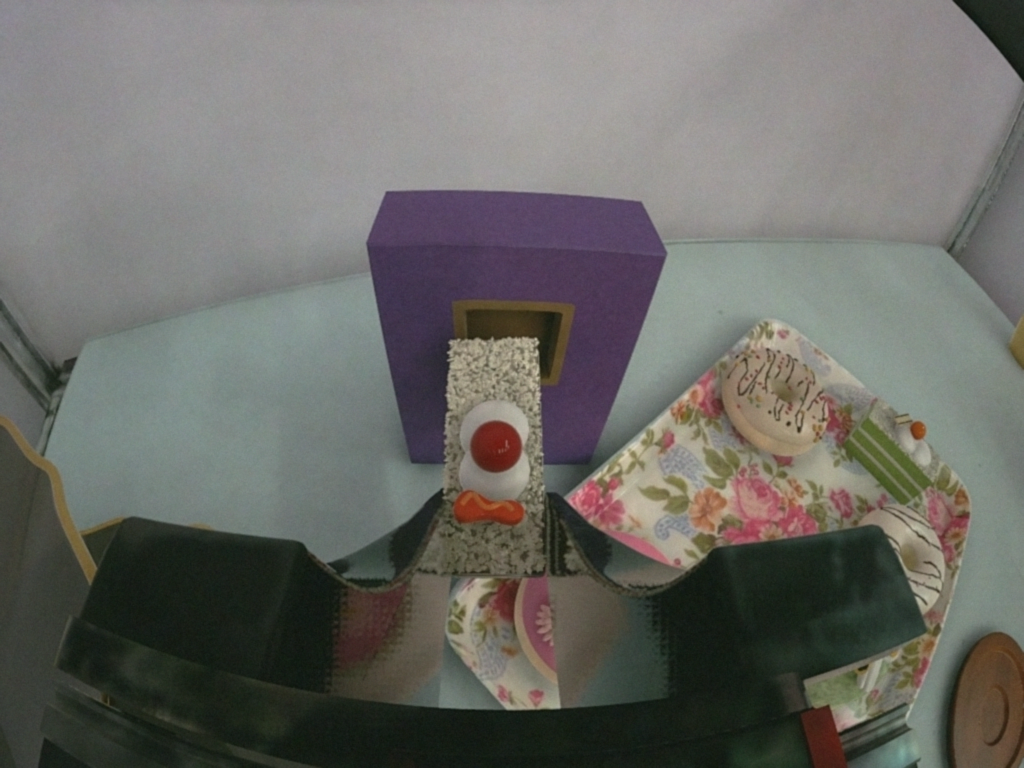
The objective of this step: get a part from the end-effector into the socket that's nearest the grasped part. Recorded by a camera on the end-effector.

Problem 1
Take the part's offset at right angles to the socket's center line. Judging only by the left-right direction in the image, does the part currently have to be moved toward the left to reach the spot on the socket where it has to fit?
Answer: No
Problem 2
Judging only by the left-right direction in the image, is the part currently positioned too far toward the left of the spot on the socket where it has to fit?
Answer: Yes
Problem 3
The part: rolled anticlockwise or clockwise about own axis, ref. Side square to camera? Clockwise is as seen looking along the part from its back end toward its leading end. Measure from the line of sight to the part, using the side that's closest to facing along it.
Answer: anticlockwise
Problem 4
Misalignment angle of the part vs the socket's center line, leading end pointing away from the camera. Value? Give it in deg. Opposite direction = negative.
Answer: -12
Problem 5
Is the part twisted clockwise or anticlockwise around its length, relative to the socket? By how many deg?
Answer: 7 degrees anticlockwise
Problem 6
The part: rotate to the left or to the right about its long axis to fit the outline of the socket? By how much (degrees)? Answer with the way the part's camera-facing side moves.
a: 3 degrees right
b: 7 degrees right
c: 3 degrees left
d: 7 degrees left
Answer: b
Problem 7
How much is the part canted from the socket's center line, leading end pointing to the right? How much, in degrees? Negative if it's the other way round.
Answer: 1
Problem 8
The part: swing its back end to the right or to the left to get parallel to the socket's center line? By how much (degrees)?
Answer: 1 degree right
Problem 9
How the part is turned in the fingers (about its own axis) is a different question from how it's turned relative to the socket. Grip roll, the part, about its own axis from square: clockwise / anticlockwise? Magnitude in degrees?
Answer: 5 degrees anticlockwise
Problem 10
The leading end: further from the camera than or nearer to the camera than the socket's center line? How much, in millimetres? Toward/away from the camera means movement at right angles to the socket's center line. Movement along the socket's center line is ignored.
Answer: 0.1 mm nearer
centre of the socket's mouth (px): [510, 346]
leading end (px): [496, 359]
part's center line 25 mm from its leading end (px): [496, 427]
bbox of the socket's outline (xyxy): [463, 308, 563, 378]
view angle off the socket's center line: 46 degrees
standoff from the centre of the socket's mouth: 6.0 mm
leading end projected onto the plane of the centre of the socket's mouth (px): [496, 346]
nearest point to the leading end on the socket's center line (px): [511, 359]
